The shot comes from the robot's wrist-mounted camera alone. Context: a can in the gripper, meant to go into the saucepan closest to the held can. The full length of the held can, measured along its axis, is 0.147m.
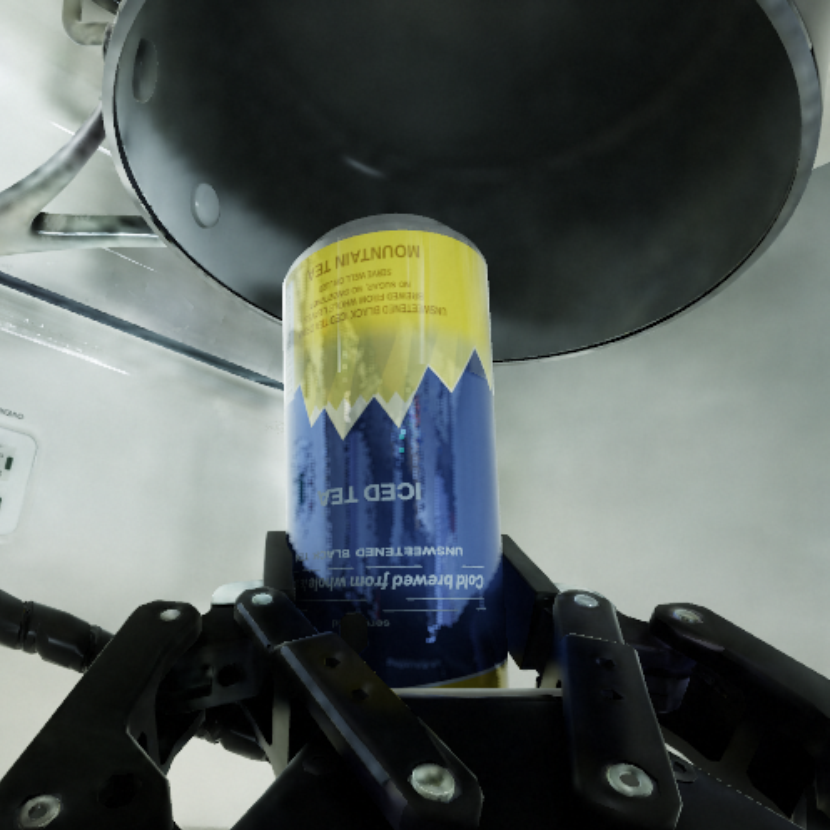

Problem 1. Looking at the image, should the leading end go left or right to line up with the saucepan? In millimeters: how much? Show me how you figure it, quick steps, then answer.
Leading end at (381, 266), saucepan at (415, 231)
Gap along the axis ≈ 5.4 mm
Pushed straight in, it lands at (385, 248)
Its miss has a component of 25.6 px left
Scale that way ≈ 3.57 px/mm
Offset = 25.6 / 3.57 = 7.2 mm
=> 7.2 mm right

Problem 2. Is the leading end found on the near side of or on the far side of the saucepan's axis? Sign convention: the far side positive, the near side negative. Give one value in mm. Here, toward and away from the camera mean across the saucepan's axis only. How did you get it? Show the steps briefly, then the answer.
Leading end at (381, 266), saucepan at (415, 231)
Gap along the axis ≈ 5.4 mm
Pushed straight in, it lands at (385, 248)
Its miss has a component of 22.4 px to the far side
Scale that way ≈ 2.24 px/mm
Offset = 22.4 / 2.24 = 10.0 mm
=> 10.0

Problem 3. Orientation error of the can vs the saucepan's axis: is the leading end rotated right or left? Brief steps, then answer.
Leading end at (381, 266)
50 mm back along its center line: (387, 434)
If it were straight, that would be at (345, 431)
The difference has a component of 41.6 px right
At about 3.58 px/mm, that's 41.6 / 3.58 = 11.6 mm
Its back end leans asin(11.6 / 50) = 13° that way, so its leading end points left
=> left
